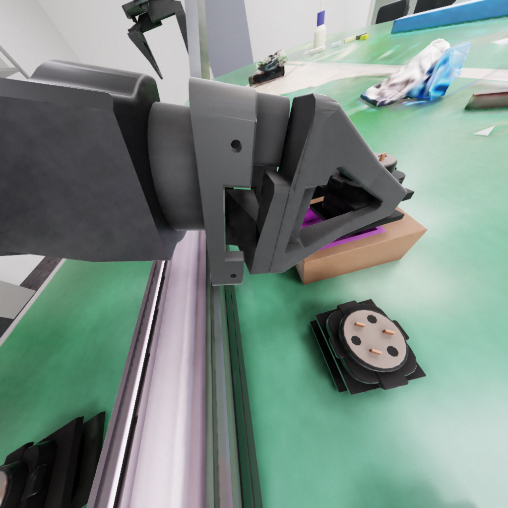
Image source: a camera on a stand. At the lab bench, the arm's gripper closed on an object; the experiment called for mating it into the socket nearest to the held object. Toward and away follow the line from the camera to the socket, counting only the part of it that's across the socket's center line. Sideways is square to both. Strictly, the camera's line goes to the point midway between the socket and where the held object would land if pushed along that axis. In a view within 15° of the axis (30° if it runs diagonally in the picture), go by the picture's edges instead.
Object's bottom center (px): (350, 213)
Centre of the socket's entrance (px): (331, 220)
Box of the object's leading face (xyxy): [308, 195, 402, 237]
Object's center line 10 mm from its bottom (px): (354, 200)
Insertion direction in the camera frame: [0.23, 0.58, 0.78]
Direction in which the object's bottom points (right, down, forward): [0.15, 0.70, 0.70]
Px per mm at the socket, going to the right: 1.3
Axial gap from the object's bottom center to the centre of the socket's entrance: 9.4 mm
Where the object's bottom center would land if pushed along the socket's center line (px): (347, 222)
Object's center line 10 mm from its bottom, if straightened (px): (353, 202)
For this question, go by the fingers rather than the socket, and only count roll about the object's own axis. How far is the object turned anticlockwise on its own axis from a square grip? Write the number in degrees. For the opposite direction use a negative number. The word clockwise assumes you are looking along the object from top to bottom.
6
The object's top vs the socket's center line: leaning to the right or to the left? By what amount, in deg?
0 degrees
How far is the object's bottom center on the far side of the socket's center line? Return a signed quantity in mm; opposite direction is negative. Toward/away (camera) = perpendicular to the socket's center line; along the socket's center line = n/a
-0.7
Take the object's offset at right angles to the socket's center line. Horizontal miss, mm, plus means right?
11.7 mm
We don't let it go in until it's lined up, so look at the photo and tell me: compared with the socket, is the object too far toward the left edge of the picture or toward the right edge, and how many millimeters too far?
Toward the right edge, 11.7 mm
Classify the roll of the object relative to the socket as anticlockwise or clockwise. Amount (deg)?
Anticlockwise, 6 degrees
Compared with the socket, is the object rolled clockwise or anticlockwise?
Anticlockwise
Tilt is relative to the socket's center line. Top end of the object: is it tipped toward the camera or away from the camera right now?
away
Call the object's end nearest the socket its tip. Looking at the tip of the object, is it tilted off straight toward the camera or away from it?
Toward
